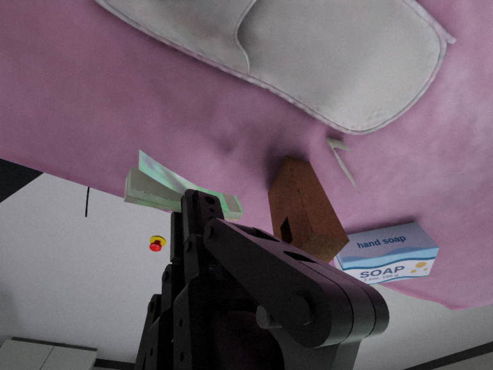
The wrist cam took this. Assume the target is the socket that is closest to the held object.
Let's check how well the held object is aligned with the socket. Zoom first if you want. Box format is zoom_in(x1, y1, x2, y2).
zoom_in(120, 110, 340, 330)
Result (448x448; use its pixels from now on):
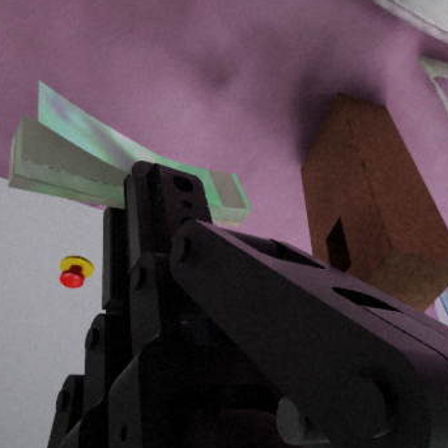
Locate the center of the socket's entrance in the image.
(337, 251)
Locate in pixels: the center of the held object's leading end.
(236, 199)
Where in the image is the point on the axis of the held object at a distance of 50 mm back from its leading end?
(109, 169)
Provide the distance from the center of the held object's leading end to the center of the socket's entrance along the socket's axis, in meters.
0.0360 m
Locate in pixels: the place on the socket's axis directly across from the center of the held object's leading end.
(239, 229)
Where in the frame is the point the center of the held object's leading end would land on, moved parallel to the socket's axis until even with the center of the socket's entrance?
(324, 220)
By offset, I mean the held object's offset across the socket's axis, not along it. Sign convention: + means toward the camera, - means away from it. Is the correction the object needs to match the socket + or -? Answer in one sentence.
The correction is +.
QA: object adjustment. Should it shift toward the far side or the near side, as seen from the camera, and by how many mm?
Near side, 17.8 mm
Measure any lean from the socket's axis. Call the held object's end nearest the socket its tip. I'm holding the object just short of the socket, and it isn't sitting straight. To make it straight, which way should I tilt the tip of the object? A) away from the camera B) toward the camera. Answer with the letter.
B
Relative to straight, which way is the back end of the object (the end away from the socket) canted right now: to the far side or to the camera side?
Camera side
